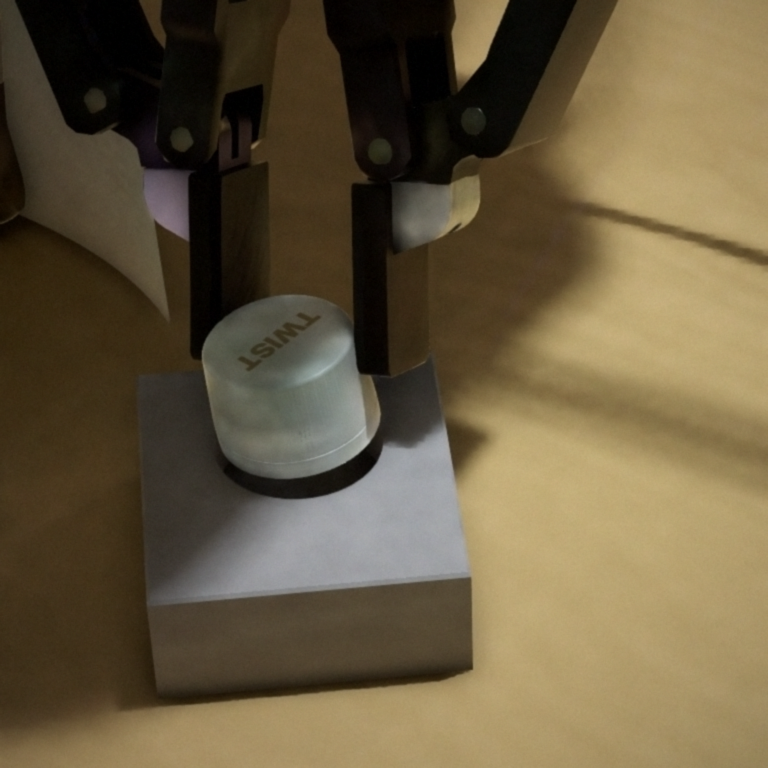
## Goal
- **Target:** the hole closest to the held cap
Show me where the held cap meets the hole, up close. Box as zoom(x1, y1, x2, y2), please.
zoom(110, 250, 440, 580)
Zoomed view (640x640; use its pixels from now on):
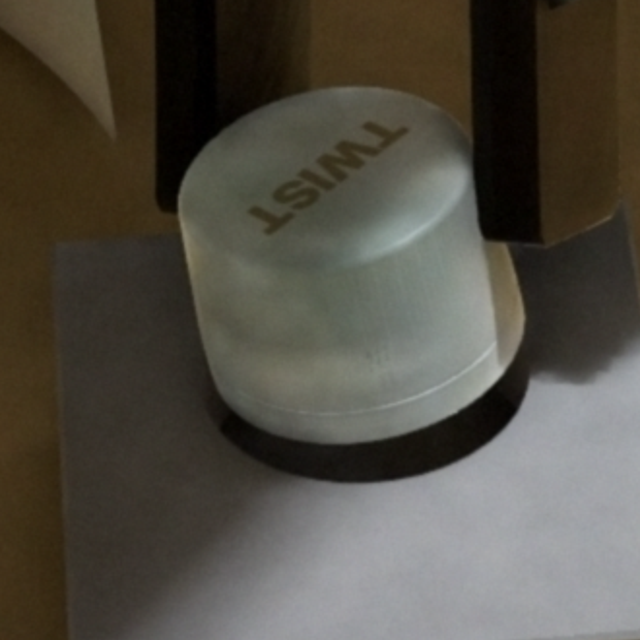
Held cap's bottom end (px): [367, 338]
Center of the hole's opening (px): [365, 372]
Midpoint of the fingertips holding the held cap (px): [386, 219]
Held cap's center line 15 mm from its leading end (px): [339, 224]
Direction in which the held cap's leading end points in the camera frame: [0.16, 0.76, 0.63]
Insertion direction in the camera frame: [0.03, 0.76, 0.65]
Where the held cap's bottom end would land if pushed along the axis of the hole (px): [369, 367]
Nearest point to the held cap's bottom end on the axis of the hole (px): [363, 343]
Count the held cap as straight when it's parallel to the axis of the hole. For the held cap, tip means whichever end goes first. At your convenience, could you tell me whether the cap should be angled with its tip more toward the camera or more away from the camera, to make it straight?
Away
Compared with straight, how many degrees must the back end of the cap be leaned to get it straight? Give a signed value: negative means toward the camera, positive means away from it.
-2°
